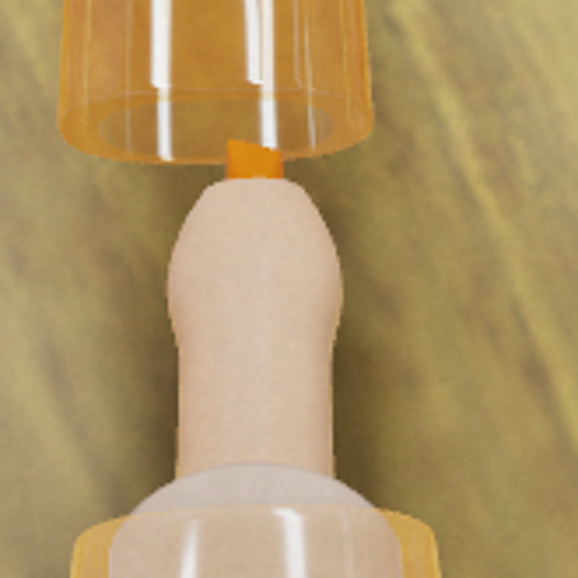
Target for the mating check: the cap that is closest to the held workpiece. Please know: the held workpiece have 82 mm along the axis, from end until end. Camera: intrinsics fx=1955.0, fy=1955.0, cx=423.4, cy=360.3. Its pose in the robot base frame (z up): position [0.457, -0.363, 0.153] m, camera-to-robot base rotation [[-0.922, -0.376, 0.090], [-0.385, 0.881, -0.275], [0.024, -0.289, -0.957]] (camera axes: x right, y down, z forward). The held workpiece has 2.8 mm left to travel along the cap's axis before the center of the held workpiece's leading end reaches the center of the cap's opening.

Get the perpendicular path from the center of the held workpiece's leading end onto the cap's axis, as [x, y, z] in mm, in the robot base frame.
[2.9, 1.4, -3.8]
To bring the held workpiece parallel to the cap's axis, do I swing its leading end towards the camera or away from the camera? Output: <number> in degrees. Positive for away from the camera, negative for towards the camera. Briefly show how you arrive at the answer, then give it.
If it were straight, the held workpiece would be seen about 67° from end-on
It's seen about 57° from end-on
Its tail end leans 67 - 57 = 10° towards the camera, so its leading end points away from the camera
=> -10
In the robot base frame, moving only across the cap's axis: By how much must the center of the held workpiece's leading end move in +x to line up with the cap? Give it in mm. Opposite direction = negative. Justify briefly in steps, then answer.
Move right ≈ -3.0 mm, along [-0.90, -0.43, -0.06]
Move away from the camera ≈ 4.0 mm, along [0.06, 0.02, -1.00]
x: -3.0 × -0.9 + 4.0 × 0.06 = 2.9 mm
=> 2.9
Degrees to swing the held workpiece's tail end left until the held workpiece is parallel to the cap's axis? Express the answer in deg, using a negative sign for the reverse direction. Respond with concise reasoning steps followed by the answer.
Leading end at (253, 140)
30 mm back along its center line: (256, 499)
If it were straight, that would be at (263, 520)
The difference has a component of 7.0 px left
At about 13.93 px/mm, that's 7.0 / 13.93 = 0.5 mm
Its tail end leans asin(0.5 / 30) = 1° that way, so its leading end points right
=> -1
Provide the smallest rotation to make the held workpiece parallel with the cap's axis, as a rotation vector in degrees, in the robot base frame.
[-9, -4, 0]
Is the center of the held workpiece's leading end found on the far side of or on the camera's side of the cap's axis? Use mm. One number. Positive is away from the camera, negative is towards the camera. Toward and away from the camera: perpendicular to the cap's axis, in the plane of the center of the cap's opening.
-4.0
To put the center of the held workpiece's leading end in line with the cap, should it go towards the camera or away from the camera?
away
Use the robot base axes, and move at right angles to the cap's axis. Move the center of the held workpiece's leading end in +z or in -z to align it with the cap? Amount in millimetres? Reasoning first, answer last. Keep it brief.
Move right ≈ -3.0 mm, along [-0.90, -0.43, -0.06]
Move away from the camera ≈ 4.0 mm, along [0.06, 0.02, -1.00]
z: -3.0 × -0.06 + 4.0 × -1.0 = -3.8 mm
=> -z, 3.8 mm
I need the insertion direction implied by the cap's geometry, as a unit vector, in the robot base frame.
[0.43, -0.90, 0.00]
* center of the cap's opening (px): (215, 128)
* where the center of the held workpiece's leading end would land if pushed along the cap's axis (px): (253, 107)
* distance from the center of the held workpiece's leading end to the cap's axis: 5.0 mm
